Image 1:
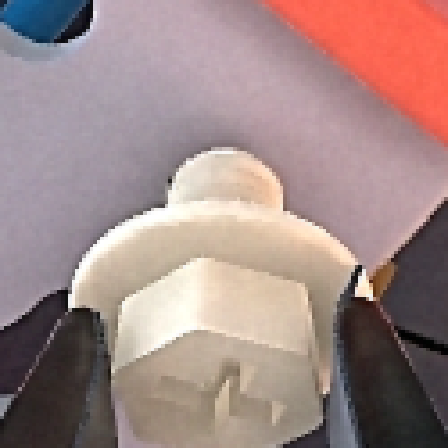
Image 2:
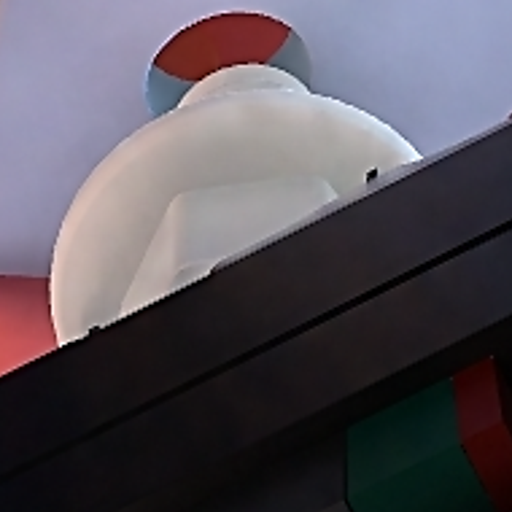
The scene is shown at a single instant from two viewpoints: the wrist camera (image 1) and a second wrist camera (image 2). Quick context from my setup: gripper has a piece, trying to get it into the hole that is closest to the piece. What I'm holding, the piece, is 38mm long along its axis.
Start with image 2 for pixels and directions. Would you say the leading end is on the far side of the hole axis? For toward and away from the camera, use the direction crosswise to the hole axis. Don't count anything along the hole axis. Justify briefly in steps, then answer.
Image 2: leading end at (247, 120), hole at (229, 79)
Image 1: leading end at (223, 184), hole at (221, 203)
Let g be the gap along the axis, d the offset away from image 2's camera, and s the offset to the right in image 2
s ≈ 0.7 mm
In image 2 it looks 4.1 mm out along the axis: 0.65 g + 0.76 d = 4.1
In image 1 it looks -2.6 mm out along the axis: 0.4 g - 0.9 d - 0.17 s = -2.6
Solving: g = 2.0 mm, d = 3.7 mm
Answer: yes
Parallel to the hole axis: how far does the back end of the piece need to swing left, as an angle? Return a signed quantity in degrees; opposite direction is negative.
-4
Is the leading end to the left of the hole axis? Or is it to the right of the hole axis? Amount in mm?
right, 0.7 mm
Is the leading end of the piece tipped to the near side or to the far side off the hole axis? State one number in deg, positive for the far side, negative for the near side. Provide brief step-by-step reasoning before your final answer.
If it were straight, the piece would be seen about 42° from end-on
It's seen about 28° from end-on
Its back end leans 42 - 28 = 14° to the near side, so its leading end points to the far side
Answer: 14
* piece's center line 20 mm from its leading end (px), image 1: (219, 285)
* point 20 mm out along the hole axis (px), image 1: (216, 271)
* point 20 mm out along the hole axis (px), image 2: (264, 231)
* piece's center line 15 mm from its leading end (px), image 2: (255, 203)
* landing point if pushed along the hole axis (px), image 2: (243, 107)
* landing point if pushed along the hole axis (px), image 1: (223, 178)
